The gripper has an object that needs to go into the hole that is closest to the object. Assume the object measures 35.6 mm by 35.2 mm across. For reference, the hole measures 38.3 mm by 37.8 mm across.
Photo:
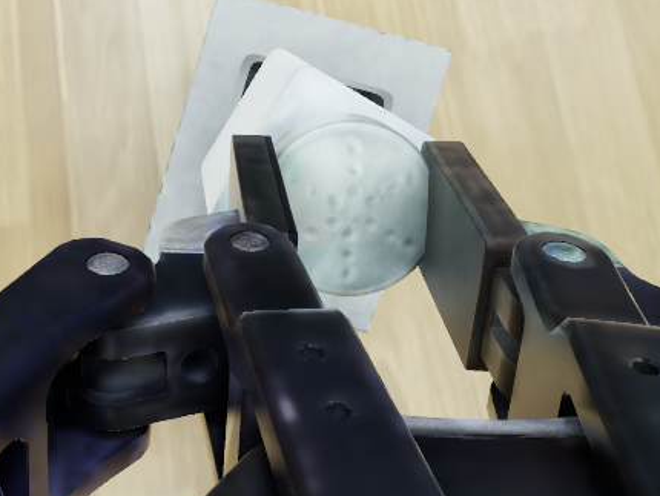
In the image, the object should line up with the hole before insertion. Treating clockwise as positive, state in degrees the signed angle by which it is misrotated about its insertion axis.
+15°

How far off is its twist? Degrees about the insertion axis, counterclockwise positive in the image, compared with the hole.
-15

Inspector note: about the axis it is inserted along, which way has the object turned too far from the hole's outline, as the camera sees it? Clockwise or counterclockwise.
clockwise

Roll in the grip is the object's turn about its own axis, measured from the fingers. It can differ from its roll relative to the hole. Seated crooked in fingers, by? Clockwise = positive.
+29°

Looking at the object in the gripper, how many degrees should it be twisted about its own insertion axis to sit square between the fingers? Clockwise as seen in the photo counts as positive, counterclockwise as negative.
-29°

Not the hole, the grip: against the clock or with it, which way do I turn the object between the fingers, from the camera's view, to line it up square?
against

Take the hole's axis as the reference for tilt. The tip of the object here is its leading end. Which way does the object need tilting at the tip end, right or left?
Right

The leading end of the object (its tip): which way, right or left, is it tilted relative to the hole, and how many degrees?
Left, 8°

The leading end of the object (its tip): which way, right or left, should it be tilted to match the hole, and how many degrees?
Right, 8°

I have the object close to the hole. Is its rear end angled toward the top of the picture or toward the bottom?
Bottom

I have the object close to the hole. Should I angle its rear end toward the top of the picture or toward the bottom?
Top

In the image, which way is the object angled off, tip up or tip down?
Tip up
